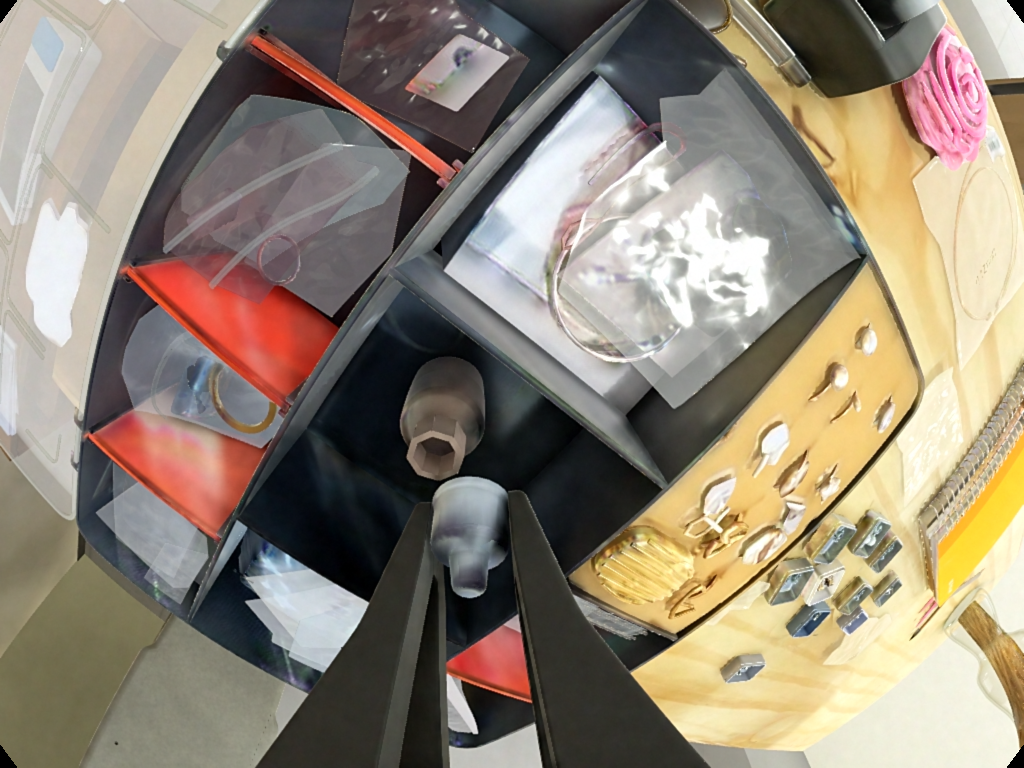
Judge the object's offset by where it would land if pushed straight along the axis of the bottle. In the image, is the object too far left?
No

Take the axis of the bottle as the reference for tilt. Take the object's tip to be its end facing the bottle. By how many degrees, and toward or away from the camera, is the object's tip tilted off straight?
12.0 degrees, toward the camera.

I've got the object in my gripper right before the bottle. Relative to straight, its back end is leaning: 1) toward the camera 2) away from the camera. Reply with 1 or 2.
2

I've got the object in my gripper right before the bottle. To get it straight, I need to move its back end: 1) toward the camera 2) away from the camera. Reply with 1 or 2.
1

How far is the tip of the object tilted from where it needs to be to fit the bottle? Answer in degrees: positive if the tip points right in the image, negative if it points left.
-1.7°

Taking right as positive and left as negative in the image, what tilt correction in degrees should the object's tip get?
1.7°

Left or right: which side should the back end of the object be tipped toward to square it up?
Left

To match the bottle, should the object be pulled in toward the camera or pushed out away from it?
Pulled in

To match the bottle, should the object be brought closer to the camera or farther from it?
Closer
